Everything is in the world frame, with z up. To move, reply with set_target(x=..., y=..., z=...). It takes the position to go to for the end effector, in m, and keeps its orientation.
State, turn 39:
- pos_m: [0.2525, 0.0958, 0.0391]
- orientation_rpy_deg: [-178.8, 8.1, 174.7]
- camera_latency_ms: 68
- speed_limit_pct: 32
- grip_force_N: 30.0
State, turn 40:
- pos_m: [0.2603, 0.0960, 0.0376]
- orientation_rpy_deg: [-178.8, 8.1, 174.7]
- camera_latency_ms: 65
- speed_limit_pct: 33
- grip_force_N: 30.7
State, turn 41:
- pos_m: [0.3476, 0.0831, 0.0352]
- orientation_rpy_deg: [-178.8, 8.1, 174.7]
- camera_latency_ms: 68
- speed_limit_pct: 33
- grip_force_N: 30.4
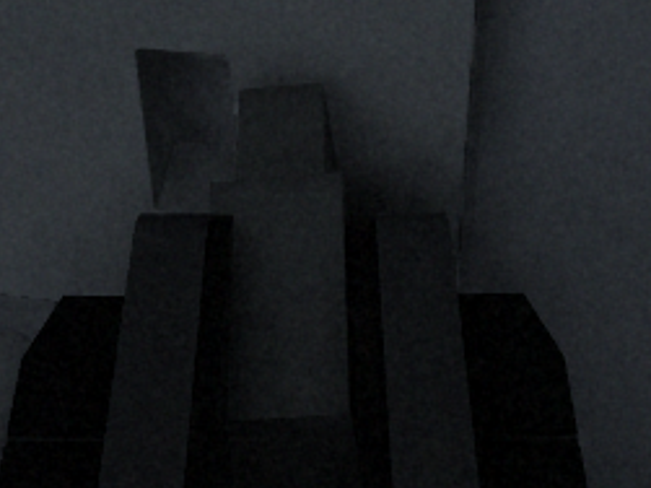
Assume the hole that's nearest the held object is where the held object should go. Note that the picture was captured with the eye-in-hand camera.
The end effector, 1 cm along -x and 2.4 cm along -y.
set_target(x=0.3376, y=0.0591, z=0.0352)
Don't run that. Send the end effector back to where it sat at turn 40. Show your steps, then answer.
Now at [0.3476, 0.0831, 0.0352]
Move by [-0.0873, 0.0129, 0.0024]
x: 0.3476 - 0.0873 = 0.2603
y: 0.0831 + 0.0129 = 0.0960
z: 0.0352 + 0.0024 = 0.0376
Answer: set_target(x=0.2603, y=0.0960, z=0.0376)
